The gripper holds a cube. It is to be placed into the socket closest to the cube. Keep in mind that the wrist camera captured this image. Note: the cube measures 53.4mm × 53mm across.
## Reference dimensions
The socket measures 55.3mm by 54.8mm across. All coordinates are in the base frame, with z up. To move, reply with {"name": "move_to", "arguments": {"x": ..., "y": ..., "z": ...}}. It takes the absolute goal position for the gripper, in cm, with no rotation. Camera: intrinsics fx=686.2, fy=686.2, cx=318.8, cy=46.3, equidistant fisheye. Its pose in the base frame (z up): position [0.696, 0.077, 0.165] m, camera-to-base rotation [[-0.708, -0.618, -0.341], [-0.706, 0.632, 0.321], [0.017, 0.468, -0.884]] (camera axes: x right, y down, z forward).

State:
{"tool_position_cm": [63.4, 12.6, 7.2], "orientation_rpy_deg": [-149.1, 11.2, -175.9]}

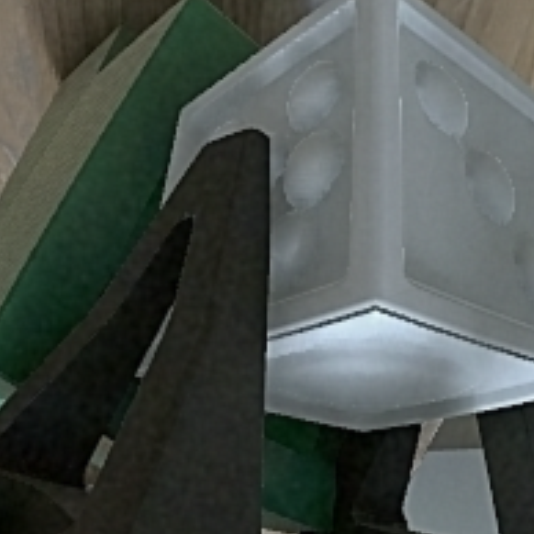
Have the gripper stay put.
{"name": "move_to", "arguments": {"x": 63.4, "y": 12.6, "z": 7.2}}
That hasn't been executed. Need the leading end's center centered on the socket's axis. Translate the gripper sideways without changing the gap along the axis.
{"name": "move_to", "arguments": {"x": 63.3, "y": 12.6, "z": 7.2}}
